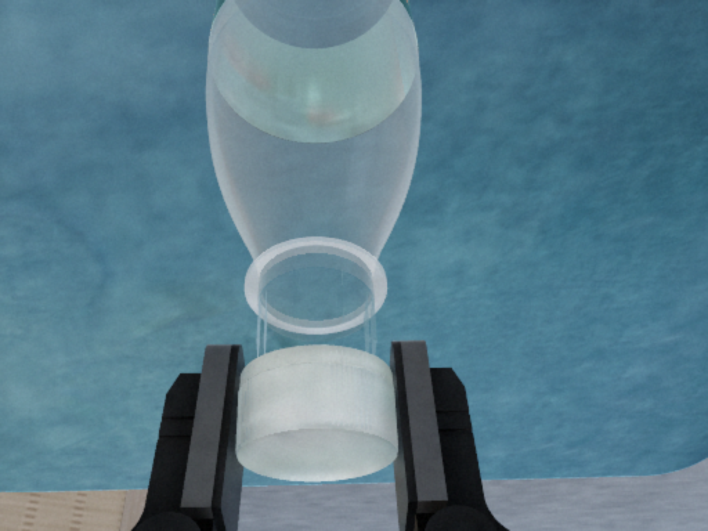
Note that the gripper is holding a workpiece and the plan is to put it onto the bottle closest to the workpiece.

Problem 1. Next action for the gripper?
Tilt the workpiece's back end 10 degrees to the near side, pivoting on its leading end. Move the workpiece 1.8 mm to the near side. Then push it straight on.
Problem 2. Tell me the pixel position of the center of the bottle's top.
(316, 354)
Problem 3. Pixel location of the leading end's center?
(316, 378)
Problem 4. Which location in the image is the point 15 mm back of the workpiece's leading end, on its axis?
(317, 450)
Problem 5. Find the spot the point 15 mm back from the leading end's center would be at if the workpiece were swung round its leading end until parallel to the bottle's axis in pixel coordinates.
(316, 444)
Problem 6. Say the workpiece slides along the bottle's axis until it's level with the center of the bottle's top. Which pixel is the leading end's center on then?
(316, 360)
